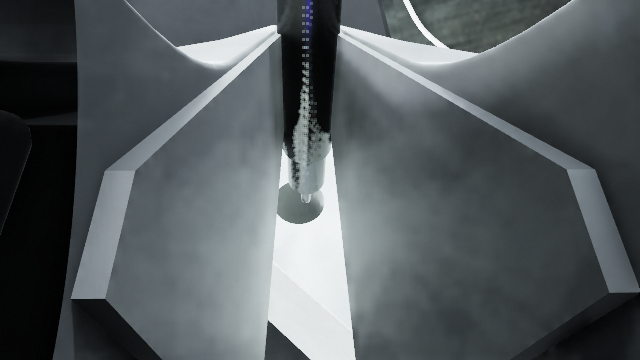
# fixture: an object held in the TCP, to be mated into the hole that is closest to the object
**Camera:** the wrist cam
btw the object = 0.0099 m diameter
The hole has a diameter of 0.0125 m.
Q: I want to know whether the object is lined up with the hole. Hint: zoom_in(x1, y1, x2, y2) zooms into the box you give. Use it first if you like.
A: zoom_in(230, 90, 410, 270)
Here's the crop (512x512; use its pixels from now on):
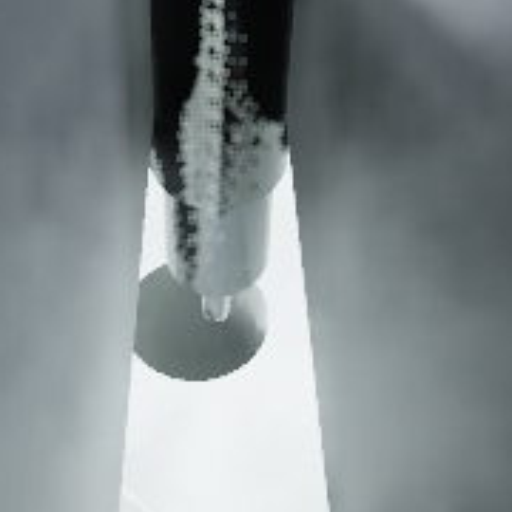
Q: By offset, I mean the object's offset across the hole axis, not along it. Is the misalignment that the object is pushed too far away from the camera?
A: No
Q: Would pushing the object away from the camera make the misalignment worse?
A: No
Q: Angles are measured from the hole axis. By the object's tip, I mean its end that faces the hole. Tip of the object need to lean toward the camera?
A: Yes
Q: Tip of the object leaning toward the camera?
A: No
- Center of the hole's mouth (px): (196, 318)
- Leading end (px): (216, 314)
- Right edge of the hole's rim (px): (269, 316)
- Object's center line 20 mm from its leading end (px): (219, 170)
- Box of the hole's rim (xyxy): [123, 257, 269, 381]
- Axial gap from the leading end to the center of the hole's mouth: 5.9 mm
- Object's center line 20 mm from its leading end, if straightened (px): (214, 164)
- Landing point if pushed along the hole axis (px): (216, 351)
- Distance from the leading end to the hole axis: 3.7 mm
